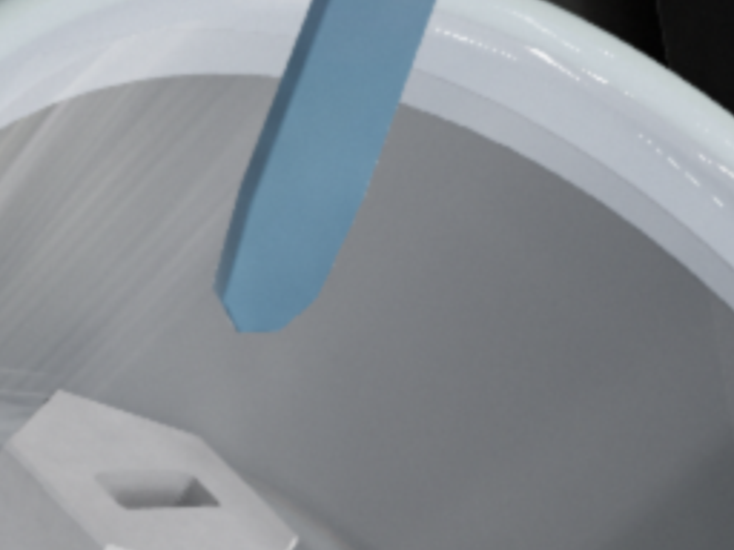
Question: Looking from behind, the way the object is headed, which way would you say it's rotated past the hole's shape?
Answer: Clockwise.
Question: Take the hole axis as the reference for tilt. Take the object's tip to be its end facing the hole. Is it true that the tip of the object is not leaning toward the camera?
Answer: Yes
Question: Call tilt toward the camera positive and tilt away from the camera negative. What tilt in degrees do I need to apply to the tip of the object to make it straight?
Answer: +7°
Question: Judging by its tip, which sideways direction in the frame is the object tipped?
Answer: Right
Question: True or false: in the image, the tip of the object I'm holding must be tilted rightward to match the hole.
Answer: False
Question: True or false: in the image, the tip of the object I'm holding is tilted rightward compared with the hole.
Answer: True
